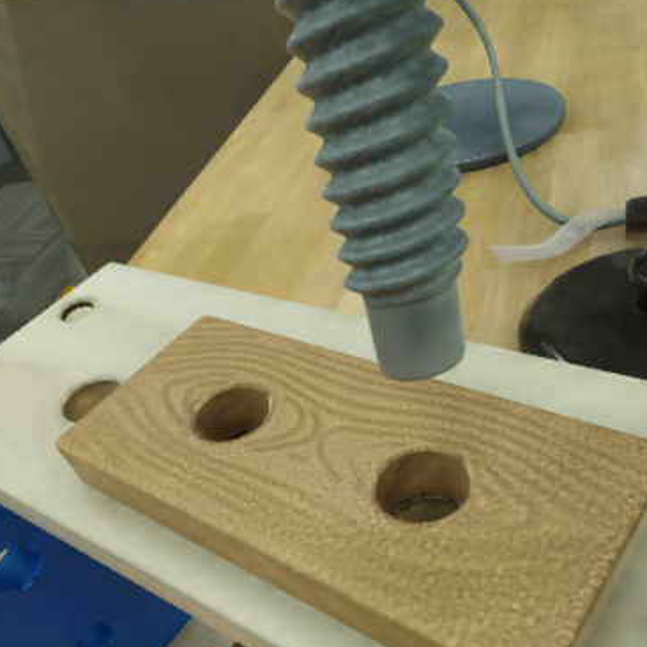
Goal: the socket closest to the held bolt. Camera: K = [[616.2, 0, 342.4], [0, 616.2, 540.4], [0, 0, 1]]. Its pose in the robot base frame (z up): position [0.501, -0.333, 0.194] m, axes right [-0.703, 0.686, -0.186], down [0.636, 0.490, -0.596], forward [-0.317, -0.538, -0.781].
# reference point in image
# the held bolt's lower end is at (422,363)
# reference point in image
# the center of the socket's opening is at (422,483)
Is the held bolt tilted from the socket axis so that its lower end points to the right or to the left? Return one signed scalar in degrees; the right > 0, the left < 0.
3.8
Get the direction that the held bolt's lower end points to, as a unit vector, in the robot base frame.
[0.11, 0.21, -0.97]
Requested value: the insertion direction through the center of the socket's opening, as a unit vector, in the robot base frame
[0.00, 0.00, -1.00]
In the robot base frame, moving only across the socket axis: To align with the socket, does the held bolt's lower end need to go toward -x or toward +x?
-x
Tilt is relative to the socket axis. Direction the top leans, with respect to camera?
Away from the camera.
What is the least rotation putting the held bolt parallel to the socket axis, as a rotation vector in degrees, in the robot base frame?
[-12, 6, 0]
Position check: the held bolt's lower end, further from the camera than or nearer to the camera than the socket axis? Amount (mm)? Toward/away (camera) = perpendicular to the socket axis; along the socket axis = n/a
7.3 mm nearer
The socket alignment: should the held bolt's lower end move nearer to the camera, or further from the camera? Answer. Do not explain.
further
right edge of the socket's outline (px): (471,476)
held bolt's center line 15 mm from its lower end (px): (392,194)
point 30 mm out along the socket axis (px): (396,279)
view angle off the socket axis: 42.3°
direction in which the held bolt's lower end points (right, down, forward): [0.25, 0.75, 0.61]
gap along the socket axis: 25.2 mm
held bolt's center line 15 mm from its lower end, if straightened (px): (406,205)
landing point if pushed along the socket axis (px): (439,523)
